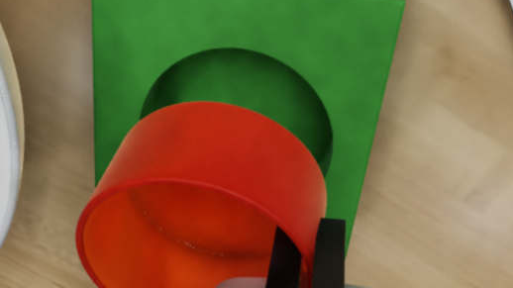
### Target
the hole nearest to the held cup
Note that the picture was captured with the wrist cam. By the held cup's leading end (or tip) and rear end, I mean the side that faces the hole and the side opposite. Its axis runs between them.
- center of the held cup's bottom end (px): (222, 183)
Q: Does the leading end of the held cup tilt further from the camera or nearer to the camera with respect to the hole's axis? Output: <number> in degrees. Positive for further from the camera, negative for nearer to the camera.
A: -13
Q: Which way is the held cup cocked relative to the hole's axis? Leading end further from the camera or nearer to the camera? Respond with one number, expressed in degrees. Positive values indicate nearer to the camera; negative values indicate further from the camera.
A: 13
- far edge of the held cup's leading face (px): (199, 244)
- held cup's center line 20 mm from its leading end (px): (206, 232)
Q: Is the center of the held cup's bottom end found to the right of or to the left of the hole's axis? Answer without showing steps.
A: right
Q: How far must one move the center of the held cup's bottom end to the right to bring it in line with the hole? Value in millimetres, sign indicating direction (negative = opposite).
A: -0.8
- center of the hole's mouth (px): (235, 142)
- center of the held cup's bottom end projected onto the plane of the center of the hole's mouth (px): (239, 136)
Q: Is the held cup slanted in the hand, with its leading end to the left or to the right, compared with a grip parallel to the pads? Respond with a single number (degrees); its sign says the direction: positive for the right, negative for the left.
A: 3
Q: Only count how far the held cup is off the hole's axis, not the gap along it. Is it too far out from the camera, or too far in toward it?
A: Too far in toward the camera, 2.8 mm.
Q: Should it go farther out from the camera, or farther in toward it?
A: Farther out from the camera, 2.8 mm.
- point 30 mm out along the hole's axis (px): (218, 187)
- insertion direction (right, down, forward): [0.11, -0.50, 0.86]
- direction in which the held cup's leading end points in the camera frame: [0.16, -0.67, 0.72]
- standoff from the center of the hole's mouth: 31.4 mm
